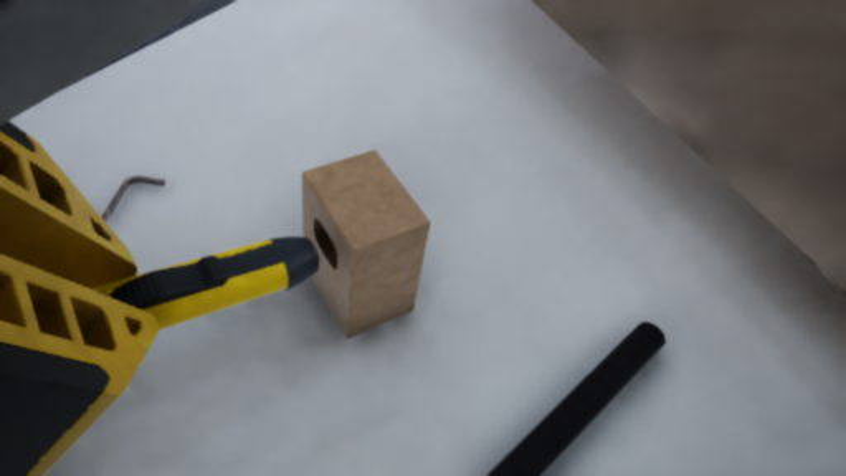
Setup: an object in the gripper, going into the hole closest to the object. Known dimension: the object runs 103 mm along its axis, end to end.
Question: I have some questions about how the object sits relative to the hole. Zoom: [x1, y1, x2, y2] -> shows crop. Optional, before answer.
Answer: [100, 156, 420, 476]
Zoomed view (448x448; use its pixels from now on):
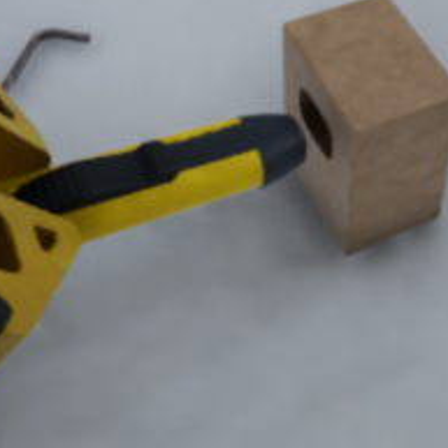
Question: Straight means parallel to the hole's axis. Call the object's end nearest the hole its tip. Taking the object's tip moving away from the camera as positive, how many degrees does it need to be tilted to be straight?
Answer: -3.0°
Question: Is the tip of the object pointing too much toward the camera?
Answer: No
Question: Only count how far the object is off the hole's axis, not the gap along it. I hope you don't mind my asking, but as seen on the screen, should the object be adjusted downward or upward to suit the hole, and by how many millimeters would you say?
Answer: Upward, 1.6 mm
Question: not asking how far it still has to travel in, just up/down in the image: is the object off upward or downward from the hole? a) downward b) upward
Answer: a
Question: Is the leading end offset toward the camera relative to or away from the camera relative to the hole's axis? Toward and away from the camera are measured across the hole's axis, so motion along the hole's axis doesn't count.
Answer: toward
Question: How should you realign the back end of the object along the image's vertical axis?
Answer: Tilt it down
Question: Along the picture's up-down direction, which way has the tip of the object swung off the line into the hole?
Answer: Downward
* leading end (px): (298, 138)
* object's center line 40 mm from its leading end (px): (87, 201)
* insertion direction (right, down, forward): [0.85, -0.32, 0.42]
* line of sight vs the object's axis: 71.6 deg
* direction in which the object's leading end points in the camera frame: [0.84, -0.27, 0.46]
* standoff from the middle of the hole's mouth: 6.7 mm
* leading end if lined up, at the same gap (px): (285, 134)
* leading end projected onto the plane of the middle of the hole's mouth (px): (329, 126)
